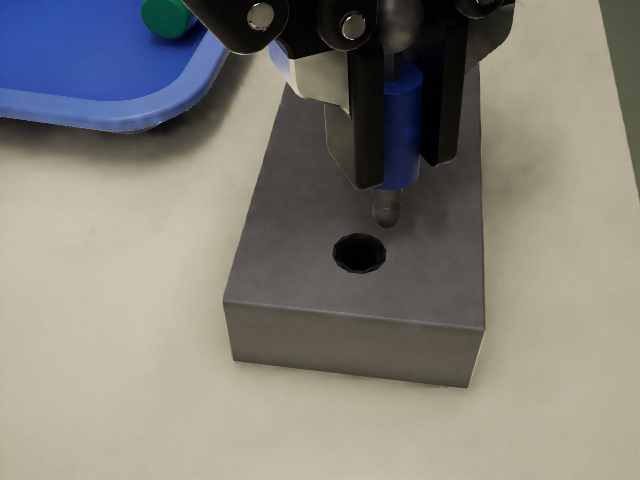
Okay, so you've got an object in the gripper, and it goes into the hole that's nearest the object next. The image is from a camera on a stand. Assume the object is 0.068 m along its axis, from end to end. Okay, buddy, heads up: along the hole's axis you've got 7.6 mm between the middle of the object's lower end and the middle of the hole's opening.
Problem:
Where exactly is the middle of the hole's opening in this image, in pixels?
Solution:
(359, 252)
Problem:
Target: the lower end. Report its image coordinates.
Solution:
(387, 222)
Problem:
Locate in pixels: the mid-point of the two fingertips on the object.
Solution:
(390, 155)
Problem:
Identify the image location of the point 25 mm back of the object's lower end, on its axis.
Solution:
(388, 149)
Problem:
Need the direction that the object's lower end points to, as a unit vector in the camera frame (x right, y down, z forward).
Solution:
[0.06, 0.73, 0.68]
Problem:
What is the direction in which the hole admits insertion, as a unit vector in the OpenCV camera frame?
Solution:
[0.01, 0.67, 0.74]
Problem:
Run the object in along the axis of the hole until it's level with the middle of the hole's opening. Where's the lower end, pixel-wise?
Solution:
(385, 241)
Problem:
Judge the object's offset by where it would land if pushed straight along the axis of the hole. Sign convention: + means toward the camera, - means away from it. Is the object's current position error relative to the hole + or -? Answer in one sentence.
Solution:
The error is -.
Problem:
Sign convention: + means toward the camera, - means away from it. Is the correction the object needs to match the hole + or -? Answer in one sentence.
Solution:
The correction is +.
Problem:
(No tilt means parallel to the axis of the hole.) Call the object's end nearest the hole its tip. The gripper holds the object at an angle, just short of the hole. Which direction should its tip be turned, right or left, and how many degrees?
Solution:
Left, 3.3 degrees
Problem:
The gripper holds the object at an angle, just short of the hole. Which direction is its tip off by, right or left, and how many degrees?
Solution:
Right, 3.3 degrees
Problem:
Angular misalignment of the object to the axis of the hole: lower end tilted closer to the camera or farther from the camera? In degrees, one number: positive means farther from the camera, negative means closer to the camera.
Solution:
-4.4
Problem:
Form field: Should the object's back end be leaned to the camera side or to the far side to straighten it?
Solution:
The back end should be leaned 4.4° to the camera side.
